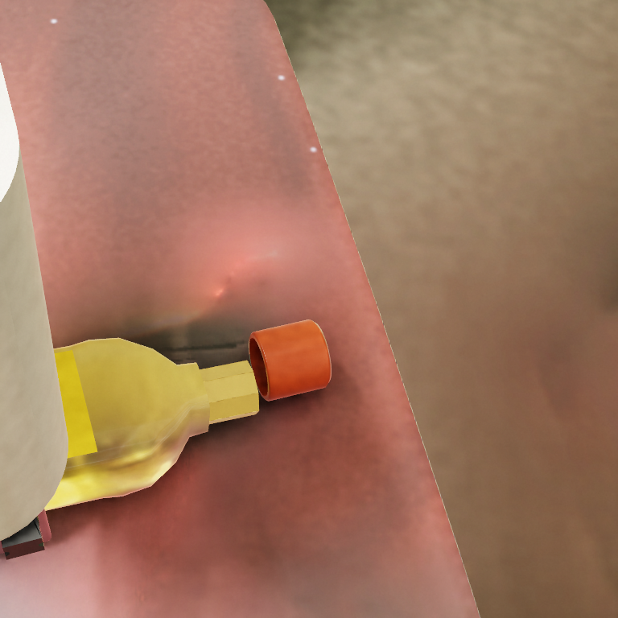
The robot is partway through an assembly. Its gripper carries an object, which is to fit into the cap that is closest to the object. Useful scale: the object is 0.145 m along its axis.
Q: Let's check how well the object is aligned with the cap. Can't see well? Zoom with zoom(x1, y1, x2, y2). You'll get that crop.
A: zoom(50, 270, 310, 530)
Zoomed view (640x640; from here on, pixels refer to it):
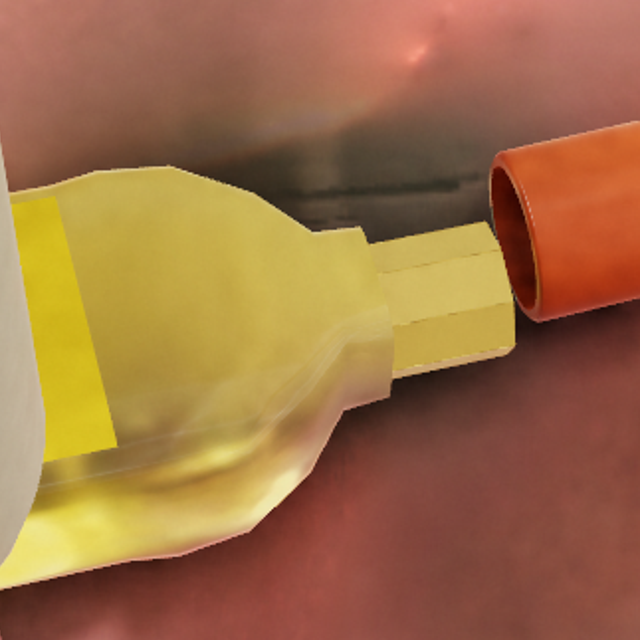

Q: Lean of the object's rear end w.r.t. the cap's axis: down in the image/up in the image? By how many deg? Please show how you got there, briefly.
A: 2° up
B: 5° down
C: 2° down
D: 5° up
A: Leading end at [496, 288]
30 mm back along its center line: [240, 340]
If it were straight, that would be at [241, 348]
The difference has a component of 8.6 px up in the image
At about 8.9 px/mm, that's 8.6 / 8.9 = 1.0 mm
Its rear end leans asin(1.0 / 30) = 2° that way, so its leading end points down in the image
Answer: A

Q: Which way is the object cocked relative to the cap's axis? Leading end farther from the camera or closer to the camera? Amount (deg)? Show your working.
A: Leading end at [496, 288]
30 mm back along its center line: [240, 340]
If it were straight, that would be at [241, 348]
The difference has a component of 0.4 px closer to the camera
At about 1.1 px/mm, that's 0.4 / 1.1 = 0.4 mm
Its rear end leans asin(0.4 / 30) = 1° that way, so its leading end points farther from the camera
Answer: 1° farther

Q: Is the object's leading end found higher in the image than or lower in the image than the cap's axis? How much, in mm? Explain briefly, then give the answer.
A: Leading end at [496, 288], cap at [513, 238]
Gap along the axis ≈ 4.1 mm
Pushed straight in, it lands at [529, 280]
Its miss has a component of 44.2 px down in the image
Scale that way ≈ 8.62 px/mm
Offset = 44.2 / 8.62 = 5.1 mm
Answer: 5.1 mm lower

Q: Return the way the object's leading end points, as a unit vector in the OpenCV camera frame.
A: [0.95, -0.18, 0.27]

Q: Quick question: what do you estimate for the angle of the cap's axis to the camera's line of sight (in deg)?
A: 78

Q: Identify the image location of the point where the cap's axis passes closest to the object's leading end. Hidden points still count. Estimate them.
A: [480, 246]

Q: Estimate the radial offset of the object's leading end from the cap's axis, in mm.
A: 6.1
